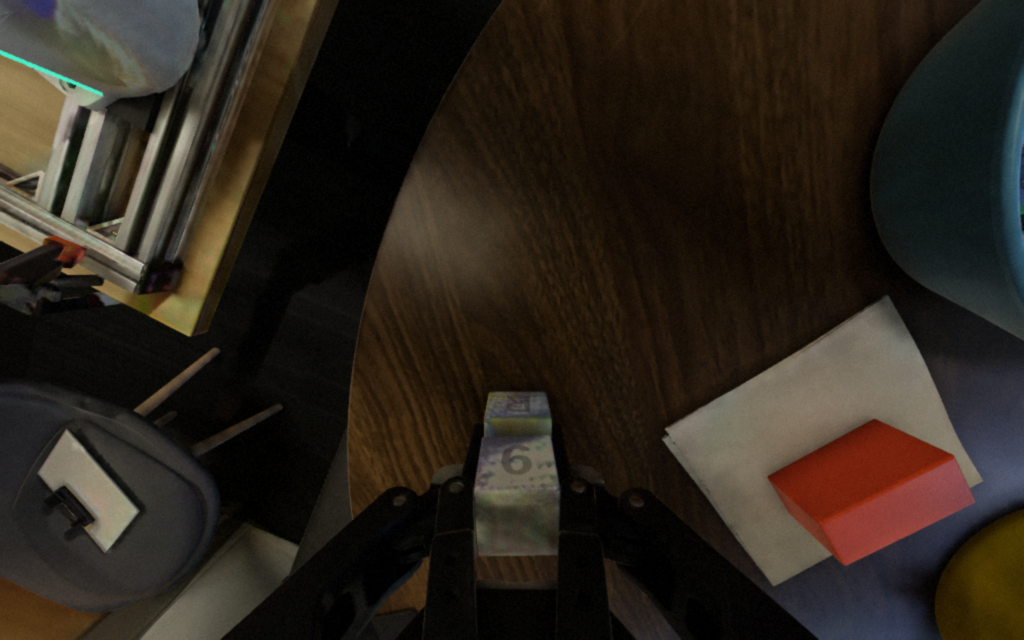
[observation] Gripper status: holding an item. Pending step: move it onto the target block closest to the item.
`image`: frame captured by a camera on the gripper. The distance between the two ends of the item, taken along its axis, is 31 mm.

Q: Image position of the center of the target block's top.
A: (517, 449)
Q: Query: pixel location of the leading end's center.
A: (517, 464)
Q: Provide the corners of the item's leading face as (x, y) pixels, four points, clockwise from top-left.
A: (481, 435), (551, 434), (550, 491), (484, 492)
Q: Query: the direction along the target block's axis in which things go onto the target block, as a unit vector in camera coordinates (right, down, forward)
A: [0.00, -0.20, 0.98]
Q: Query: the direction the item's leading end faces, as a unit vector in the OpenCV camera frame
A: [0.01, -0.27, 0.96]
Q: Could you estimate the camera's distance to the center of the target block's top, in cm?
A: 15.4 cm
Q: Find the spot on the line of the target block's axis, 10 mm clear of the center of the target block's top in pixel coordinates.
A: (518, 464)
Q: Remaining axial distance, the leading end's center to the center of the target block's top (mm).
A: 1.5 mm
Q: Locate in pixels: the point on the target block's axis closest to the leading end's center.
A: (518, 451)
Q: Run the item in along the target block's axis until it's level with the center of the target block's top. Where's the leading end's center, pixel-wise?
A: (516, 461)
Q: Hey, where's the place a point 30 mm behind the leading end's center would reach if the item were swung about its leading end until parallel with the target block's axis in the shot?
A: (517, 519)
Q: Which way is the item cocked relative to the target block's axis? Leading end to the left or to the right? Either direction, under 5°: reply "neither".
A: neither
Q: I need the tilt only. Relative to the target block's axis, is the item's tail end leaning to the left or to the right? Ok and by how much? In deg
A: 0°
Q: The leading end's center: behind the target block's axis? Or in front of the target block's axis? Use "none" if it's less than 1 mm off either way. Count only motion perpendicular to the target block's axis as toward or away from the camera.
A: behind
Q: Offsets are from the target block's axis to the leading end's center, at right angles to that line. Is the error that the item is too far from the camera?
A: Yes
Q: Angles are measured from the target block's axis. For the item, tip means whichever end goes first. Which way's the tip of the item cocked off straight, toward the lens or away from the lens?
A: Toward
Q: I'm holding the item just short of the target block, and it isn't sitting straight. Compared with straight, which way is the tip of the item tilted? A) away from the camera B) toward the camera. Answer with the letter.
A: B
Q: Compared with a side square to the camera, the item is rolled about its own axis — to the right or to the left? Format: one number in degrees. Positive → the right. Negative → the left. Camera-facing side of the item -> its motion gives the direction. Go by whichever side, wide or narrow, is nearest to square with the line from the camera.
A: -1
